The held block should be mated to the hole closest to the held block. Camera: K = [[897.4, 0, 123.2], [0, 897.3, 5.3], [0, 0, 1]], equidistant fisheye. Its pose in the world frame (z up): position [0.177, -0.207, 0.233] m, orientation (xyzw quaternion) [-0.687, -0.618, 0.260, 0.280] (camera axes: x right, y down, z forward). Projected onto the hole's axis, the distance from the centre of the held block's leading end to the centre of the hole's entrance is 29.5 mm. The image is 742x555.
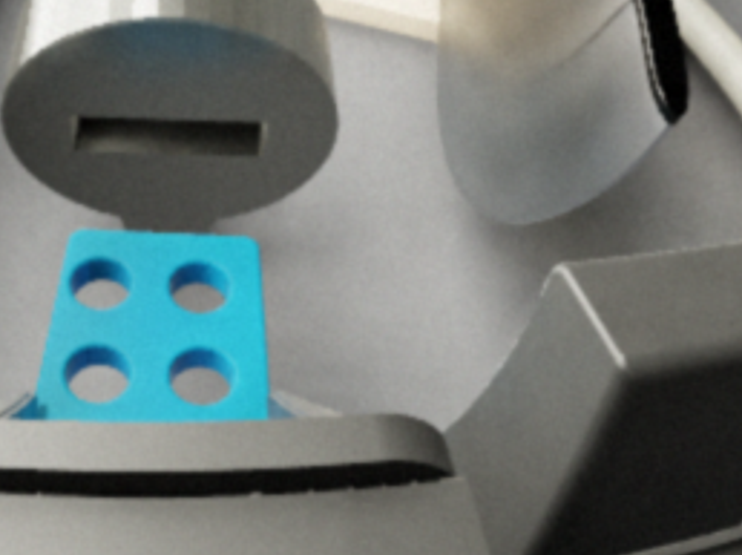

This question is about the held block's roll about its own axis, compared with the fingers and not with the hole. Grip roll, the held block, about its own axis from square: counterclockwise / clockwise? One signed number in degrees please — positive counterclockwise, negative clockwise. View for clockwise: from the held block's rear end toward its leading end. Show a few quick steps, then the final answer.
Across its leading end, its midline runs from (73, 239) to (251, 244)
Square in the fingers, that would run from (73, 239) to (251, 244)
So it's rolled about 0°
Answer: 0

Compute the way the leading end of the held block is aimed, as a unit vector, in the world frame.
[-0.98, 0.16, -0.09]

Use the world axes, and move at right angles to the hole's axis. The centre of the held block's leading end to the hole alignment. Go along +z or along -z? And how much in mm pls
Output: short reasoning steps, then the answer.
Move right ≈ 0.3 mm, along [0.17, 0.99, 0.00]
Move to the far side ≈ 2.7 mm, along [0.00, 0.00, -1.00]
z: 0.3 × 0.0 + 2.7 × -1.0 = -2.7 mm
Answer: -z, 2.7 mm

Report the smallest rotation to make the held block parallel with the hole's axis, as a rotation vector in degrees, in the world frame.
[1, 5, 0]

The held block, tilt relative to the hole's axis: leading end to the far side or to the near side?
far side
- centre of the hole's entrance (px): (168, 137)
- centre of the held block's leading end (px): (162, 242)
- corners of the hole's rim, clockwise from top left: (69, 116), (268, 122), (263, 156), (74, 150)
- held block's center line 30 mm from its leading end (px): (156, 370)
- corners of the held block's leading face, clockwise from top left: (72, 226), (253, 232), (249, 256), (74, 250)
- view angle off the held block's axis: 55°
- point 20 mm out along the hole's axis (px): (165, 210)
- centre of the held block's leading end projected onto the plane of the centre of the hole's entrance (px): (167, 130)
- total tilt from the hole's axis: 5°
